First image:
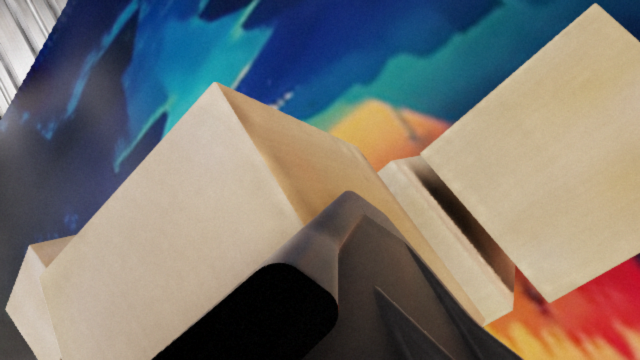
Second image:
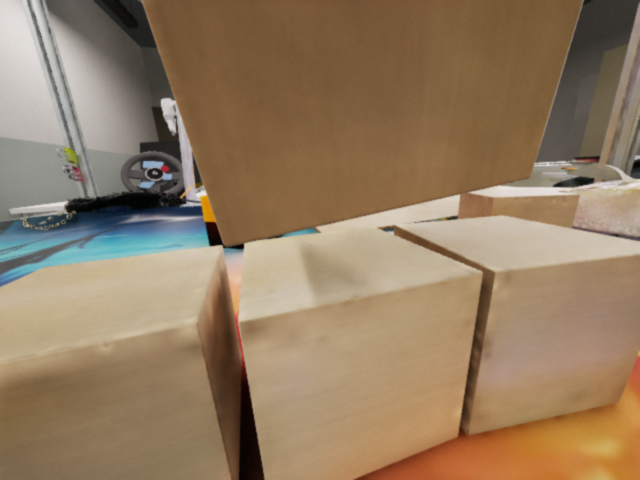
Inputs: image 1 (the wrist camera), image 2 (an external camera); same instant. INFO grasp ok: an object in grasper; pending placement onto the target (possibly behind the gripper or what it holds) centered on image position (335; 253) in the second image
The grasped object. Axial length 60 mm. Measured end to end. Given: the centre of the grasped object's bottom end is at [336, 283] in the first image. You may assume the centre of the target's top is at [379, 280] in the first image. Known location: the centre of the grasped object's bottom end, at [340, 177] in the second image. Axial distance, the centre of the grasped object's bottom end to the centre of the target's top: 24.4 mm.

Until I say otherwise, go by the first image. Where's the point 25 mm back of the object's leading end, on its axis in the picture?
[289, 296]

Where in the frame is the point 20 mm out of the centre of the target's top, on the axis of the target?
[357, 302]

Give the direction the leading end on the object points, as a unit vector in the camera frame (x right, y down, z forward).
[0.47, 0.10, 0.87]

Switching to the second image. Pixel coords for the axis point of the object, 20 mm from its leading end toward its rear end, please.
[334, 92]

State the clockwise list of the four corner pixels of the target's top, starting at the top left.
[243, 241], [373, 225], [486, 271], [236, 322]

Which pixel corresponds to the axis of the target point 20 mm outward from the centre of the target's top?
[332, 192]

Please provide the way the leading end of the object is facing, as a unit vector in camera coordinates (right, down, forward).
[0.11, 0.88, 0.46]

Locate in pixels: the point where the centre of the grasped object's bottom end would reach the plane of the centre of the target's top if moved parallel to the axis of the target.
[342, 261]

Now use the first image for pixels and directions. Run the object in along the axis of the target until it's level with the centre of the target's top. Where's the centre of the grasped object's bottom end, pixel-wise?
[365, 260]

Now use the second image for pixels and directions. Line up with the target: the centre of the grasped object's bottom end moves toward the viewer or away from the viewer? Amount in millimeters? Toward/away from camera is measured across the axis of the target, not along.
7.8 mm away

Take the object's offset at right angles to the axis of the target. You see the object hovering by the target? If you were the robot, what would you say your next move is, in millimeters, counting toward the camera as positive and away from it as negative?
-7.8 mm

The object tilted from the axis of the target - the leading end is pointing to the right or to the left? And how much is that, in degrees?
2.5° right

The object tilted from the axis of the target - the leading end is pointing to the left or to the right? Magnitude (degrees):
2.5° right

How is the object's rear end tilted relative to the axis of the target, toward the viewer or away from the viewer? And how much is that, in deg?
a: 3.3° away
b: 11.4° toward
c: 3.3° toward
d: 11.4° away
b

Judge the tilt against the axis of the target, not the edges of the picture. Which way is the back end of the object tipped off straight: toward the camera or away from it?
The back end is tipped toward the camera.
